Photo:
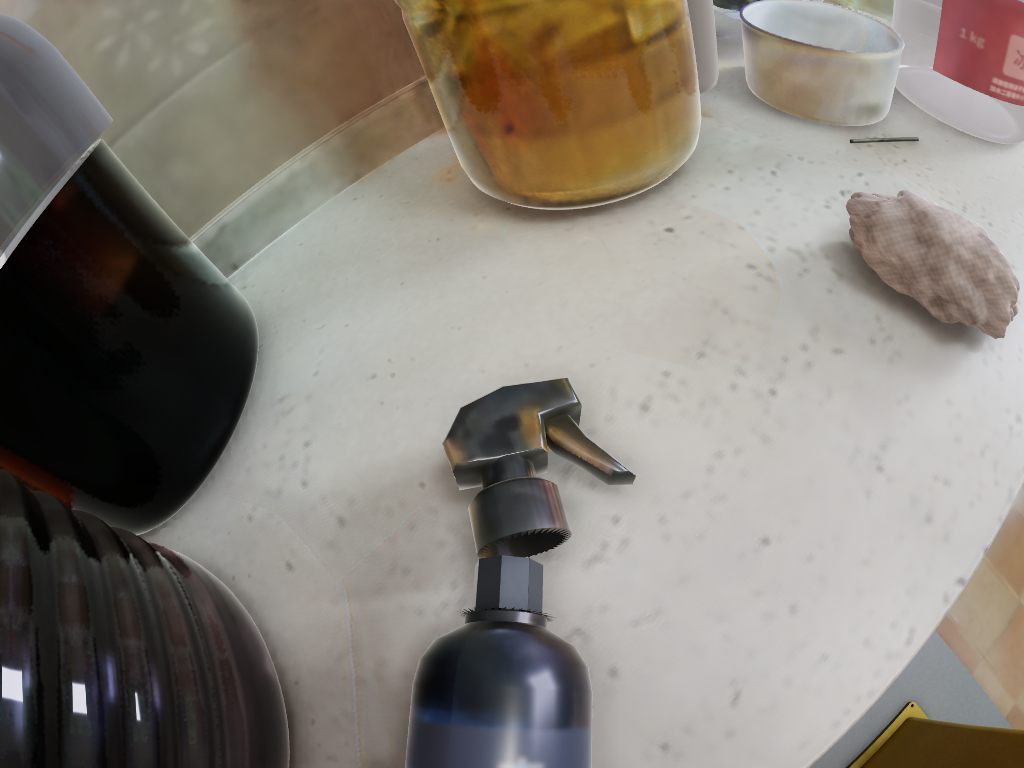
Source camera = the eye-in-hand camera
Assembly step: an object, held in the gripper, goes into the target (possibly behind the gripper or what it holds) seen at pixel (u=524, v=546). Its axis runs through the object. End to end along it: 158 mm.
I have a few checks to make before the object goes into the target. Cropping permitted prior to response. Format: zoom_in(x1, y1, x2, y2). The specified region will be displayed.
zoom_in(310, 398, 680, 768)
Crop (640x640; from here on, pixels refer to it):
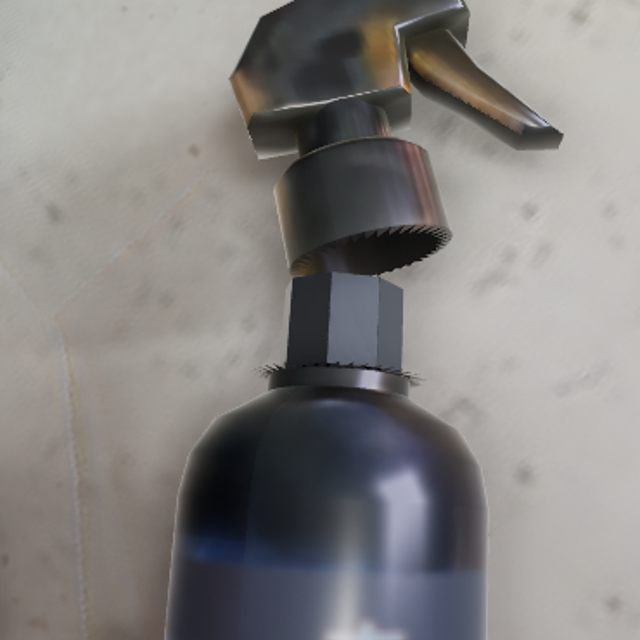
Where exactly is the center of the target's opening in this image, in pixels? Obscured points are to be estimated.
x=371, y=256
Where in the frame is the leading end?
x=343, y=290
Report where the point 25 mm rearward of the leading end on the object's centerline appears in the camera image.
x=336, y=429
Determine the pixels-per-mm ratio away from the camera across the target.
1.5
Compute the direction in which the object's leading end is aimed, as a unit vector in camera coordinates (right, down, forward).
[0.04, -0.78, 0.62]
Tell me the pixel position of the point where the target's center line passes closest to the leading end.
x=378, y=283
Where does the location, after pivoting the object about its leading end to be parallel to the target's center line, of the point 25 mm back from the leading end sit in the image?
x=375, y=427
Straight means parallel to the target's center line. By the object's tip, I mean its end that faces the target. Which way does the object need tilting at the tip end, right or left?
Left
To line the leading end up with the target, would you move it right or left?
right
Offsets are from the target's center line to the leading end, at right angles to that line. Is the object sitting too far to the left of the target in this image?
Yes
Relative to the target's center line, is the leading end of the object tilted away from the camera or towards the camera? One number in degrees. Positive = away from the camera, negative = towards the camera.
4
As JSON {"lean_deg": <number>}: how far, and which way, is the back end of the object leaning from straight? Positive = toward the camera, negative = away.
{"lean_deg": 4}
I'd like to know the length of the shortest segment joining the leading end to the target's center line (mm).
6.1
